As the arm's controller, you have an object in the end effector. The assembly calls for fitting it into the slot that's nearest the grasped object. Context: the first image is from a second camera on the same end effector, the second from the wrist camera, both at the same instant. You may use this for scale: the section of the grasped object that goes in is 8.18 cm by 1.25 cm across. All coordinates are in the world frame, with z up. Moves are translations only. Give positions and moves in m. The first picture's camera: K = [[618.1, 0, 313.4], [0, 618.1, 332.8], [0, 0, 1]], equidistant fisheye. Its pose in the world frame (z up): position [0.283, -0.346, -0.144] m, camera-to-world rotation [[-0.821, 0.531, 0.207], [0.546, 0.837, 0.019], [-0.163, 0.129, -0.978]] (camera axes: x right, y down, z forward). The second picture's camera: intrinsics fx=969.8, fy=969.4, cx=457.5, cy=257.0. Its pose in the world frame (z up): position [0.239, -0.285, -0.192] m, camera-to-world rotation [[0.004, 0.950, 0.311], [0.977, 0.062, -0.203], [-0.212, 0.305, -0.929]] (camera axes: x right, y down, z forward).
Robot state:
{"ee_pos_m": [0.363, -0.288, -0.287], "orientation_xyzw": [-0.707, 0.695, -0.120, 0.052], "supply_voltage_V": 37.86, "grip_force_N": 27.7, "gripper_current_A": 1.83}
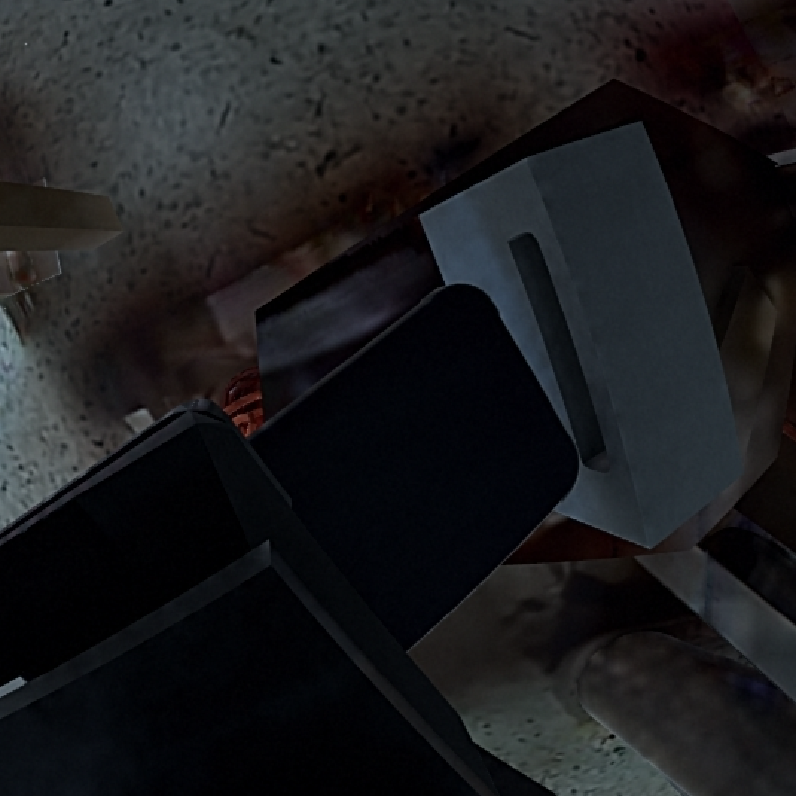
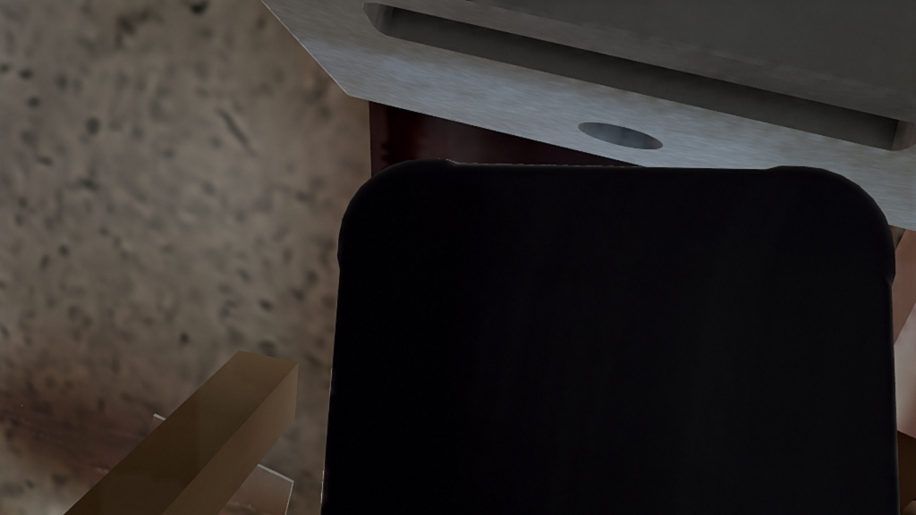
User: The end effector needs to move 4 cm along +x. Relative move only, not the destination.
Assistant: [0.040, 0.000, 0.000]
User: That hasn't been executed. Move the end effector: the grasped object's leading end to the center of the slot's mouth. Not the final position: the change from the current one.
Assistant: [-0.013, 0.003, -0.006]
